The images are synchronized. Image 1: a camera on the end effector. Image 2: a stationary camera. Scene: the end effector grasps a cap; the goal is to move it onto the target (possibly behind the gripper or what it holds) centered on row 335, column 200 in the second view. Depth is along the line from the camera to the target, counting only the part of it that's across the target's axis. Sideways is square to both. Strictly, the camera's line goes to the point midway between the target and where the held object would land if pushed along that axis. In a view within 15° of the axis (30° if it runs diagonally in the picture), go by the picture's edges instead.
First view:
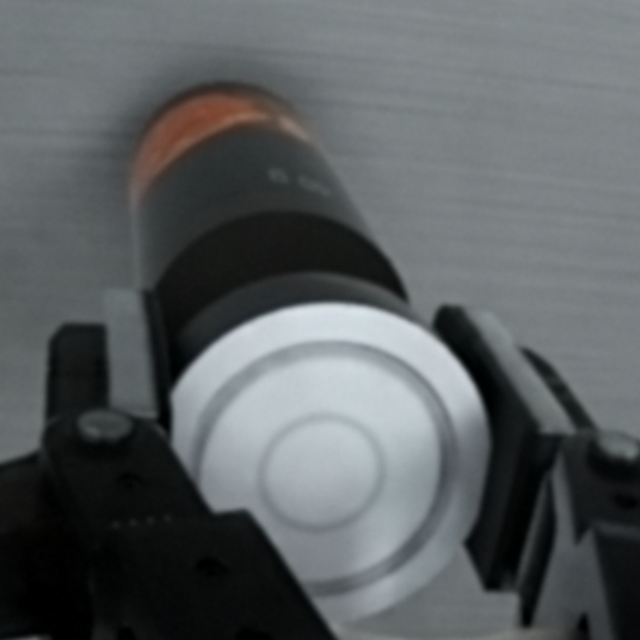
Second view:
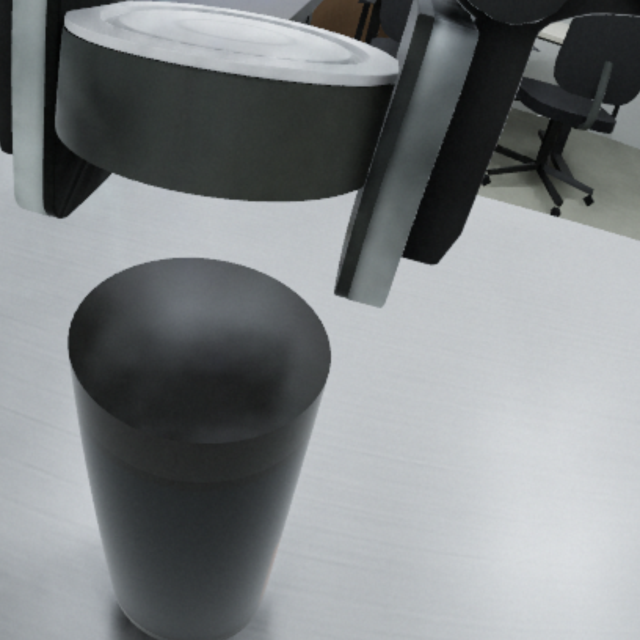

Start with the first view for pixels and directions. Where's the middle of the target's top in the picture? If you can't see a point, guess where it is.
(278, 341)
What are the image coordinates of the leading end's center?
(304, 431)
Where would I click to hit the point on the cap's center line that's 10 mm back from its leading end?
(318, 464)
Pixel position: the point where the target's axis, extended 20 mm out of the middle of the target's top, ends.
(297, 404)
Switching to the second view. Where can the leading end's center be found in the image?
(218, 130)
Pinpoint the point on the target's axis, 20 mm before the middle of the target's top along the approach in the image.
(210, 223)
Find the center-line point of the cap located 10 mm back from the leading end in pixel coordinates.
(232, 52)
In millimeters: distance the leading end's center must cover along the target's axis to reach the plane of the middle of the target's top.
32 mm
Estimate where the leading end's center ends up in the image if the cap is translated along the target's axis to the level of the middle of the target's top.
(199, 324)
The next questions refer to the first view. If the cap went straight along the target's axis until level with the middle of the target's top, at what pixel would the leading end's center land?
(273, 326)
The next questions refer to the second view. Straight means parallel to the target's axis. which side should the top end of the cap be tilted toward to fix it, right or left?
left
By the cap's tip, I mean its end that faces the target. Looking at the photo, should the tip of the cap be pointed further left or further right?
It should be pointed further right.
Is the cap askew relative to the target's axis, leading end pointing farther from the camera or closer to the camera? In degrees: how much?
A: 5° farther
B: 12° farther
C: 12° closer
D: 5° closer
D
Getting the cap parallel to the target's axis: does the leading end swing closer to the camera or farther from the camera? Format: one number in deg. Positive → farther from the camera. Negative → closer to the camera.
+5
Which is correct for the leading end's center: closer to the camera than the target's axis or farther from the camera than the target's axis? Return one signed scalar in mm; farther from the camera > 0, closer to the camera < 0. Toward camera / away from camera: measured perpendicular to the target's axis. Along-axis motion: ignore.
+3
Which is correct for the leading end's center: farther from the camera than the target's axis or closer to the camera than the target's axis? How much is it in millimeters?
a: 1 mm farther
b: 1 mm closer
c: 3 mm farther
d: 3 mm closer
c
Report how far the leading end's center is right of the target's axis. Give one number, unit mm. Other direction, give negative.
0
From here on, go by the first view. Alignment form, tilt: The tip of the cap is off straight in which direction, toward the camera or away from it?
The tip is off straight by 5° away from the camera.
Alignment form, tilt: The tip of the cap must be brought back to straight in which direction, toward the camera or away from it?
The tip must be brought back 5° toward the camera.
